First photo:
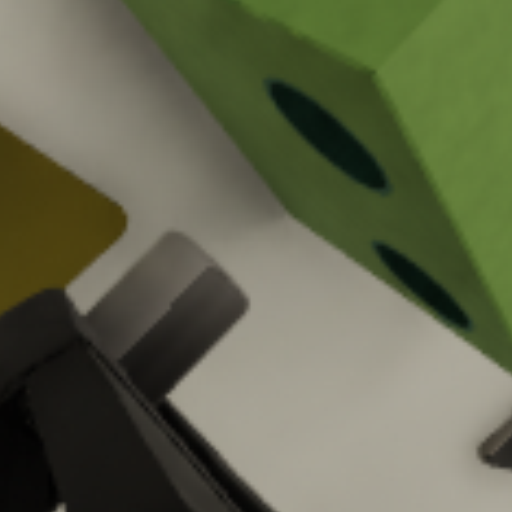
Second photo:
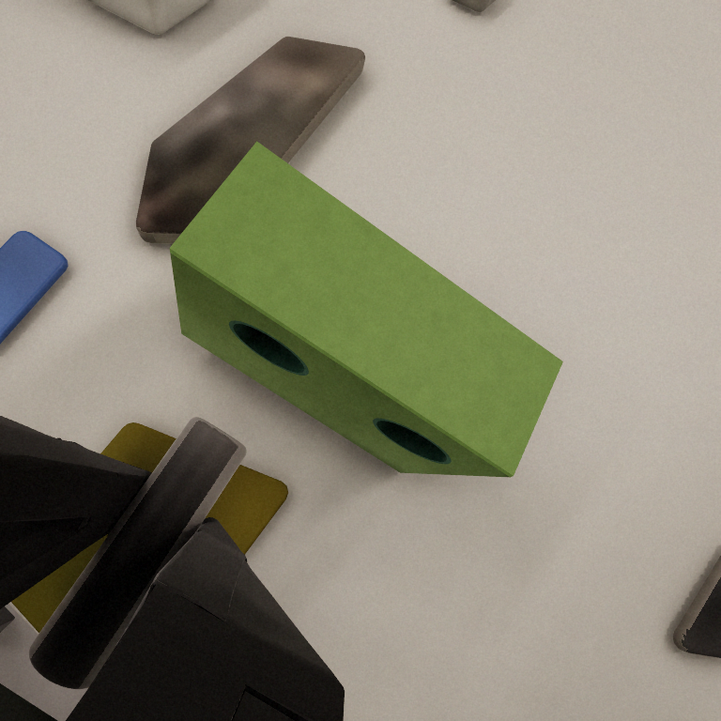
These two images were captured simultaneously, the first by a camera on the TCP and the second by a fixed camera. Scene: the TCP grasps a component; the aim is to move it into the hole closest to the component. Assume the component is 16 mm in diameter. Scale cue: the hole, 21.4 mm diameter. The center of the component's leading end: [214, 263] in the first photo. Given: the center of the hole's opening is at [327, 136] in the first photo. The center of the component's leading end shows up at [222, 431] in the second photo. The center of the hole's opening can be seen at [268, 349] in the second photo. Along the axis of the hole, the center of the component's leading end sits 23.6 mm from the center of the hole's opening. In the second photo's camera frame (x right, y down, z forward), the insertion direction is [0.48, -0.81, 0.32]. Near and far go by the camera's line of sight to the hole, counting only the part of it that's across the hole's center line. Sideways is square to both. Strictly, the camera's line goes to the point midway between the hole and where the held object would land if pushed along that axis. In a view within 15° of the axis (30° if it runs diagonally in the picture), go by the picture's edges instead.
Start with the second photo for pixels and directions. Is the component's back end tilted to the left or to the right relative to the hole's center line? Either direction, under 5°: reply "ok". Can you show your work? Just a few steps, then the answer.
Leading end at [222, 431]
50 mm back along its center line: [88, 628]
If it were straight, that would be at [88, 631]
The difference has a component of 1.8 px to the left
At about 4.72 px/mm, that's 1.8 / 4.72 = 0.4 mm
Its back end leans asin(0.4 / 50) = 0° that way
=> ok
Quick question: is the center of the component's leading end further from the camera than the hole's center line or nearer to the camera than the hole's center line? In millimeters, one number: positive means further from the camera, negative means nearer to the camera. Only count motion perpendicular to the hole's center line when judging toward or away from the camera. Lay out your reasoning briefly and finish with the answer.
The second photo: leading end at [222, 431], hole at [268, 349]
The first photo: leading end at [214, 263], hole at [327, 136]
Let g be the gap along the axis, d the offset away from the second photo's camera, and s the offset to the right in the second photo
s ≈ 1.7 mm
In the second photo it looks 23.1 mm out along the axis: 0.97 g + 0.25 d = 23.1
In the first photo it looks 0.2 mm across the axis (right is positive): -0.76 d + 0.65 s = 0.2
Solving: g = 23.5 mm, d = 1.2 mm
=> 1.2
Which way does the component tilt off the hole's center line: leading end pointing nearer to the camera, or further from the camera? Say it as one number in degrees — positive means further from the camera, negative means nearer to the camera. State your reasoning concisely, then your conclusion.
If it were straight, the component would be seen about 86° from end-on
It's seen about 88° from end-on
Its back end leans 88 - 86 = 2° further from the camera, so its leading end points nearer to the camera
=> -2
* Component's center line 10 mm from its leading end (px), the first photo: [164, 314]
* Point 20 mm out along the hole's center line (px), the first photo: [231, 241]
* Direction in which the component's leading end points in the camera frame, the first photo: [0.69, -0.72, 0.04]
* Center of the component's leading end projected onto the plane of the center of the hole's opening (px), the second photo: [273, 353]
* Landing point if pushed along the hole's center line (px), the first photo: [326, 140]
